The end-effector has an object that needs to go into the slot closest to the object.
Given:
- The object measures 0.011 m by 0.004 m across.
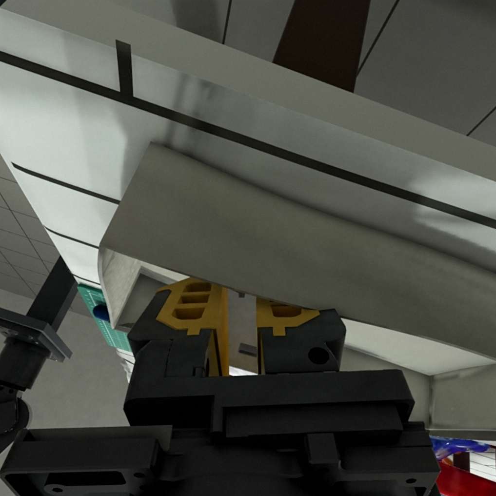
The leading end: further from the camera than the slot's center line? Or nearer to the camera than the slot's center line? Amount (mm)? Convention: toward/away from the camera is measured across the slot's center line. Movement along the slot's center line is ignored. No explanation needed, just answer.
Further, 19.1 mm
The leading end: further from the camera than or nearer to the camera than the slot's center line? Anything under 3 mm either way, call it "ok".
Further
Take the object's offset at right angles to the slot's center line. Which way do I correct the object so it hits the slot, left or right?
right
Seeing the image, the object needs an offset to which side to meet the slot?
The right
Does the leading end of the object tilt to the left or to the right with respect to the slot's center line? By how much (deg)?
Hard to tell from this view: somewhere between 8 degrees left and 36 degrees right. I'd look again from closer, or from another side.
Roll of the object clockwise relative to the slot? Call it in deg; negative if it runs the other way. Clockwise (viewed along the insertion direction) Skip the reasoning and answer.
-16
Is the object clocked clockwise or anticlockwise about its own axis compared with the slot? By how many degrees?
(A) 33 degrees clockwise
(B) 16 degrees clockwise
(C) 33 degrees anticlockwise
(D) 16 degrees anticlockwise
D
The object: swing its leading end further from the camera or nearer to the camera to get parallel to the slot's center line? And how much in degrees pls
Can't tell exactly from this view: somewhere between 11 degrees nearer and 33 degrees further. A closer look or another angle would help.
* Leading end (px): (241, 294)
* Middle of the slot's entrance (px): (250, 350)
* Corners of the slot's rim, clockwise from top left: (240, 342), (262, 348), (260, 358), (237, 352)
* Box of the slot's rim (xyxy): [237, 342, 262, 358]
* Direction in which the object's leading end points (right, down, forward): [-0.04, 0.59, 0.81]
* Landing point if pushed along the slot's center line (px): (240, 314)
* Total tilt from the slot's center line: 7 degrees
